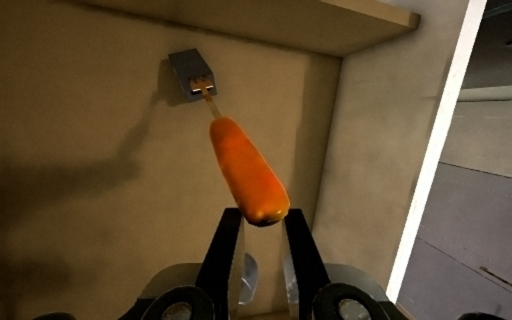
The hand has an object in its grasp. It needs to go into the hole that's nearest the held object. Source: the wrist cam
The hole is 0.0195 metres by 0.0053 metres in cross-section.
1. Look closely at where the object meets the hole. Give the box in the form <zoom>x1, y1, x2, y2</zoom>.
<zoom>130, 0, 270, 140</zoom>
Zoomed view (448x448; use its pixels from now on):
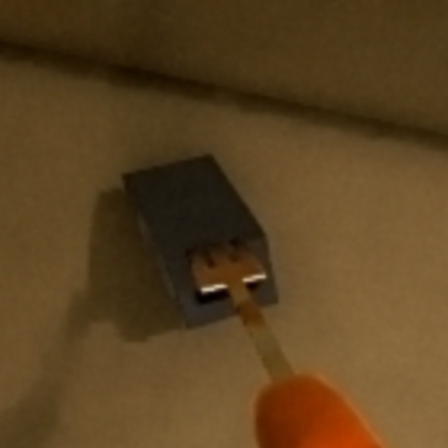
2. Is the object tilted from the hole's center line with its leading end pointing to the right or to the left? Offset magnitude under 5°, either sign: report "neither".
neither
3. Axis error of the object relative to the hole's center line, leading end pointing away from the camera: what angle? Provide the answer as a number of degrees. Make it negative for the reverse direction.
14
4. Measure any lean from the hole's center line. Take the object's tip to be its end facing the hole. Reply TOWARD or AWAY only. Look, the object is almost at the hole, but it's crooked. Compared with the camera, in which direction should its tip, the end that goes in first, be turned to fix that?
TOWARD
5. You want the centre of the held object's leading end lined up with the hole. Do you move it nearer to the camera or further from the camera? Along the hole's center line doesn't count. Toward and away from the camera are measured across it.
further
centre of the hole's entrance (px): x=226, y=290
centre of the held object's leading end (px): x=214, y=245
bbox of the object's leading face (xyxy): [185, 236, 243, 254]
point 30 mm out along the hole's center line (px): x=260, y=348
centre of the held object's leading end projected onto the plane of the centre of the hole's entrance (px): x=200, y=221
